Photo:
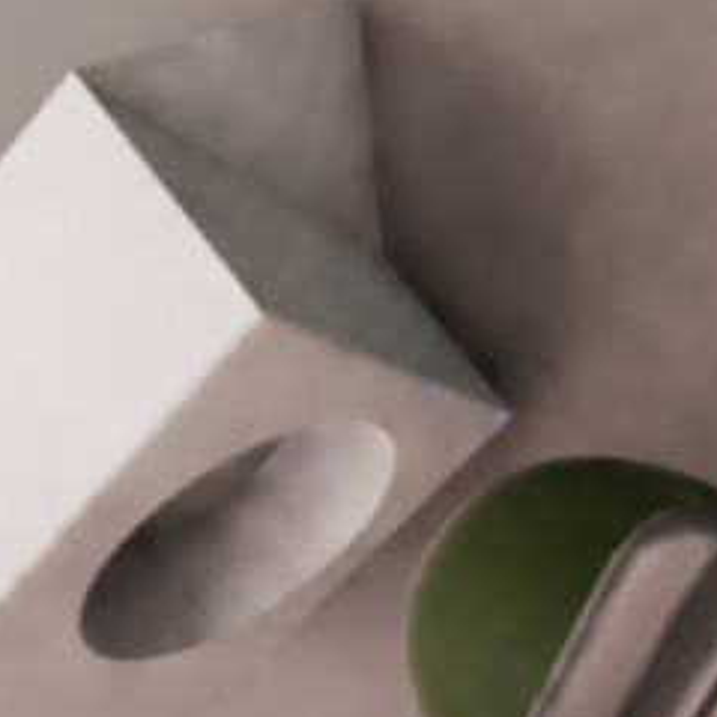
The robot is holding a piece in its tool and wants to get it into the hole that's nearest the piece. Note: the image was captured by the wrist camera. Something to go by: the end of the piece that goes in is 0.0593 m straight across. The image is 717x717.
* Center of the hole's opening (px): (247, 546)
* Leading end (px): (450, 528)
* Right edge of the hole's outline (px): (392, 441)
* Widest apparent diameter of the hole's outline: 367 px
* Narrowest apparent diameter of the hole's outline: 148 px
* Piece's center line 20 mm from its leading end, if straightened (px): (525, 624)
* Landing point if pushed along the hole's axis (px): (365, 420)
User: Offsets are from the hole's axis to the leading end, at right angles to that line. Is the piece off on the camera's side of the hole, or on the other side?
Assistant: the camera's side
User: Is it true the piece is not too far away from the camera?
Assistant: Yes
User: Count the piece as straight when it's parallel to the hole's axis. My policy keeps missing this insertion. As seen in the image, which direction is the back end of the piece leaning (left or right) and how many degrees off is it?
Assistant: Right, 12 degrees
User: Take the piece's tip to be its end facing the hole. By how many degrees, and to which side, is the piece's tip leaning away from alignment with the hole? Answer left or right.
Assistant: 12 degrees, left
